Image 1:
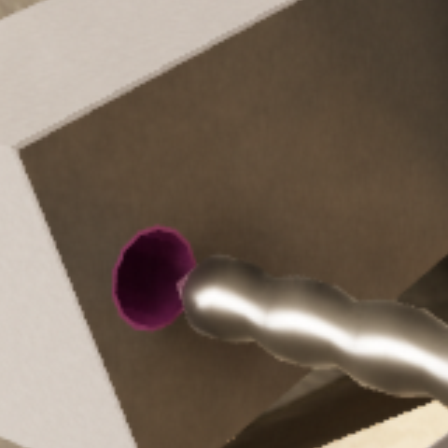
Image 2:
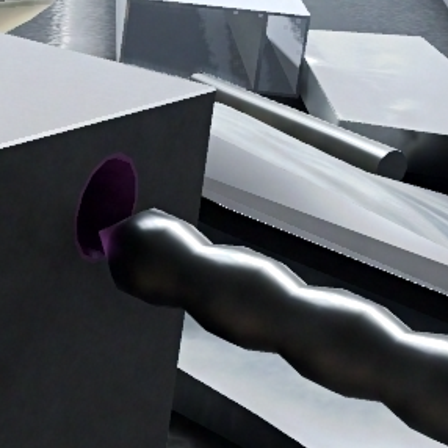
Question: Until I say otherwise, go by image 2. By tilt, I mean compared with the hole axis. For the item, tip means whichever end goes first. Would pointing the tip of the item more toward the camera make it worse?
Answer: No
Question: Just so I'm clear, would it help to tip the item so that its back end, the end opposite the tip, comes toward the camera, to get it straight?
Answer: No
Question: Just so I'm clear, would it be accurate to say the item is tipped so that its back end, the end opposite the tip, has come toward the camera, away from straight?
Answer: Yes
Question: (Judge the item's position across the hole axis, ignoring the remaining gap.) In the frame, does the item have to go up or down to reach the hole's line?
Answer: It has to go up in the frame.
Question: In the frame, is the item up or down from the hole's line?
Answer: It's down from the line in the frame.
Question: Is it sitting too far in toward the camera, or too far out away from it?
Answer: Too far in toward the camera
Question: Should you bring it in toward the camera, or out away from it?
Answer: Out away from it
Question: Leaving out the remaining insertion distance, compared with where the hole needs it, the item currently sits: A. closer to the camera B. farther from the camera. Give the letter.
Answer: A
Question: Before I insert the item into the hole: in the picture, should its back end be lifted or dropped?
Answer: Lifted
